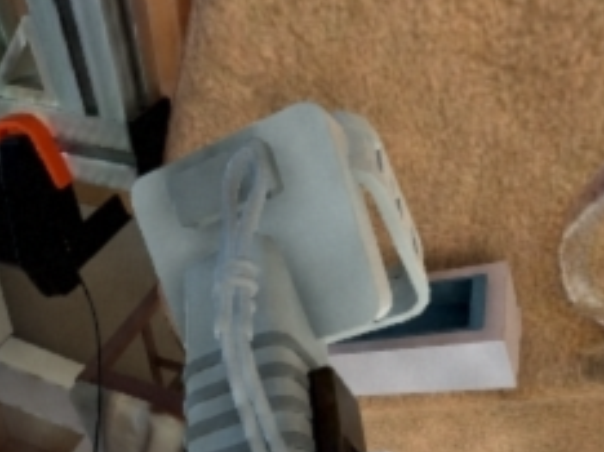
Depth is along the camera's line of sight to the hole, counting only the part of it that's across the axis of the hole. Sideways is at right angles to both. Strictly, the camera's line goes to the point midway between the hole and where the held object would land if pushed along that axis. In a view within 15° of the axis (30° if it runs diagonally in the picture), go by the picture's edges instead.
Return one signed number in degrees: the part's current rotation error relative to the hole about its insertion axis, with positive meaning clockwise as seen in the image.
-13
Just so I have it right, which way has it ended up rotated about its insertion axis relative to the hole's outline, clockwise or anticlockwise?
Anticlockwise
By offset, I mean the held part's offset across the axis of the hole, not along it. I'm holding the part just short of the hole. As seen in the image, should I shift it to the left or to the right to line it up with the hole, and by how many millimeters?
To the right, 16.4 mm
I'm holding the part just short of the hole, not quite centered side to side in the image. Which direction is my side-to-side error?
Leftward.
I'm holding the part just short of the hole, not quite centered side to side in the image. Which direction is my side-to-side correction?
Rightward.
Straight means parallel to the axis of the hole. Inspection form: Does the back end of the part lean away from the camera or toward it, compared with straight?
The back end leans 5° toward the camera.
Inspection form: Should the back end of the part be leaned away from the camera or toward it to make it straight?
The back end should be leaned 5° away from the camera.
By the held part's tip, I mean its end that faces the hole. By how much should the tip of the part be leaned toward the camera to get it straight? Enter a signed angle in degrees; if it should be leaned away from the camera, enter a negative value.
5°
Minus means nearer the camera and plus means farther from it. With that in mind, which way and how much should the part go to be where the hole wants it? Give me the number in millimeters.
+12.8 mm
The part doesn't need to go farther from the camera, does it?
Yes, it does.
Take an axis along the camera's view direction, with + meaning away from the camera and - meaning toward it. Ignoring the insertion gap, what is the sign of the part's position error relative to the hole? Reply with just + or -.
-
